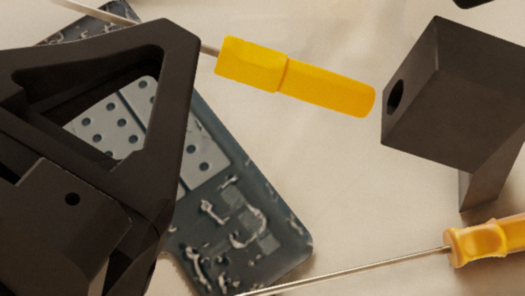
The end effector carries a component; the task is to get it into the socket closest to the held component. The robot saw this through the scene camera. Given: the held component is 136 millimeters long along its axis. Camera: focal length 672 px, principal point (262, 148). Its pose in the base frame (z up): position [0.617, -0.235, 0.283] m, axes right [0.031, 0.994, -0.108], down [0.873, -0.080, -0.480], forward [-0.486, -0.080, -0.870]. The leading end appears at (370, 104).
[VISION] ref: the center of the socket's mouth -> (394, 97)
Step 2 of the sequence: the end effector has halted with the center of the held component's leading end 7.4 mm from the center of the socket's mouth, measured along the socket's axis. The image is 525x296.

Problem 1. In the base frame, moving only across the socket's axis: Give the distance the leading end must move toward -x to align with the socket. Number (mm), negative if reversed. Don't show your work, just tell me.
4.3

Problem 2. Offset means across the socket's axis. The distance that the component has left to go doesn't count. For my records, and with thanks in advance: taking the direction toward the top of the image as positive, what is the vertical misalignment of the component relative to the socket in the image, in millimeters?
-4.4 mm

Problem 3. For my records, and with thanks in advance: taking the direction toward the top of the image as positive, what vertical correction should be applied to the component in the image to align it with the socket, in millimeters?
+4.4 mm

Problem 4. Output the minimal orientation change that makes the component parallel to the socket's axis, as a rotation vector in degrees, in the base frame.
[-1, 1, 1]

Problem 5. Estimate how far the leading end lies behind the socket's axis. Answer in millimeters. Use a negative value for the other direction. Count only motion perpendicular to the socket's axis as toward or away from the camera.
-1.6

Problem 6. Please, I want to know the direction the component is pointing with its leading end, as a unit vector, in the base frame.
[0.23, 0.91, -0.35]

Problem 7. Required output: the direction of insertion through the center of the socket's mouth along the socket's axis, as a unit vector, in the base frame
[0.21, 0.90, -0.38]

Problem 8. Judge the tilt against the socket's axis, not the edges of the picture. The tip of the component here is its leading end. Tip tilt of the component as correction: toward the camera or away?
As correction, the tip should be tilted 1.6° away from the camera.
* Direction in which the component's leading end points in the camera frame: [0.95, 0.30, 0.12]
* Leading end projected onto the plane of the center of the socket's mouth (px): (391, 111)
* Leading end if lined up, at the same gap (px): (374, 90)
